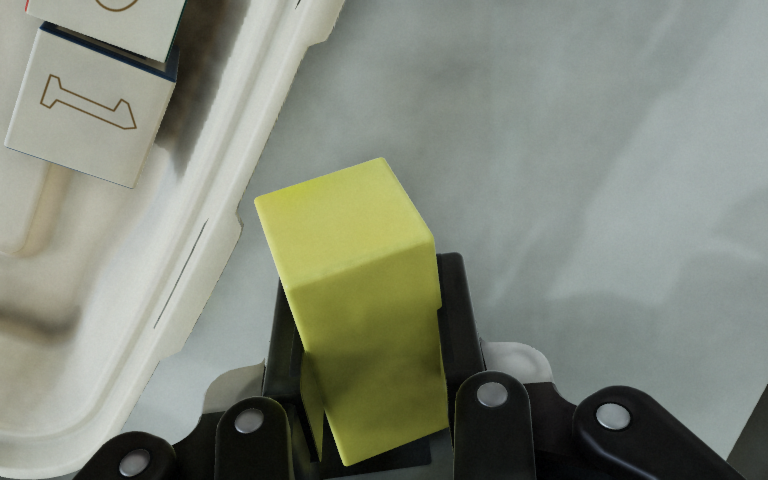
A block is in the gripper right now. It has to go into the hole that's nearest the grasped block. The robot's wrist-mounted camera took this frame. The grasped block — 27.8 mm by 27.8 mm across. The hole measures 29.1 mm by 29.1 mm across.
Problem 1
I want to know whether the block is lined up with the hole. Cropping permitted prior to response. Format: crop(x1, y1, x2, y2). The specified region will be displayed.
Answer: crop(200, 40, 640, 480)
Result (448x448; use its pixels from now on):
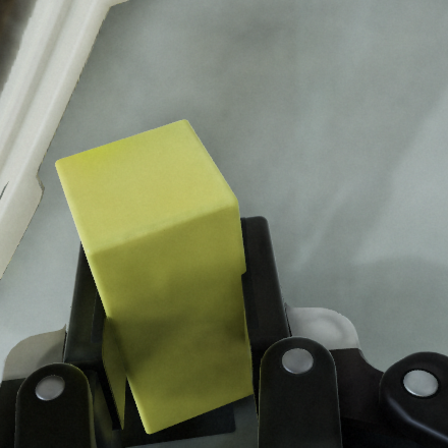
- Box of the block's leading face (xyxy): [115, 306, 262, 437]
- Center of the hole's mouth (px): [168, 386]
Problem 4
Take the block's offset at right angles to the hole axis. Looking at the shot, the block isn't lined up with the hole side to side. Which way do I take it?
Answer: Left
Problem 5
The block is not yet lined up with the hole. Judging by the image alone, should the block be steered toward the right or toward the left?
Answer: Toward the left
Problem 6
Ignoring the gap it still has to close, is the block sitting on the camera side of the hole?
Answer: No
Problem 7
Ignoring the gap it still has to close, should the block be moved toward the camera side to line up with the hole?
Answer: Yes
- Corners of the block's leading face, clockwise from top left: [115, 344], [218, 306], [262, 392], [147, 437]
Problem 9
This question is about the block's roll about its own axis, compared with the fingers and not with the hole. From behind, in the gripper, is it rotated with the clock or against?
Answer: against
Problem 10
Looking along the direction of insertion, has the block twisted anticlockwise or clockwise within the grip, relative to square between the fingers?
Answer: anticlockwise
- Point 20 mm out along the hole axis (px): [155, 334]
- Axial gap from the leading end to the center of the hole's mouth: 3.6 mm
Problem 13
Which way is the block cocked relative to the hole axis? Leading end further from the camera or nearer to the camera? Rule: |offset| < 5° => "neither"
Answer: neither
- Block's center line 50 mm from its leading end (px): [150, 218]
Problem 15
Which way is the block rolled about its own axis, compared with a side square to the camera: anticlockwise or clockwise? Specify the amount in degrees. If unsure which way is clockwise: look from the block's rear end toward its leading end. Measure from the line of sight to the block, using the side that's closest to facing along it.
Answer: Anticlockwise, 8°
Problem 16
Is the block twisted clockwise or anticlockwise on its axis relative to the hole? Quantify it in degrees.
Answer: Anticlockwise, 15°
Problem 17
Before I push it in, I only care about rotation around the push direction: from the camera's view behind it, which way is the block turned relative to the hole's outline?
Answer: Counterclockwise
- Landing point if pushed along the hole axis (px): [187, 375]
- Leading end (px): [185, 367]
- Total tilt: 1°
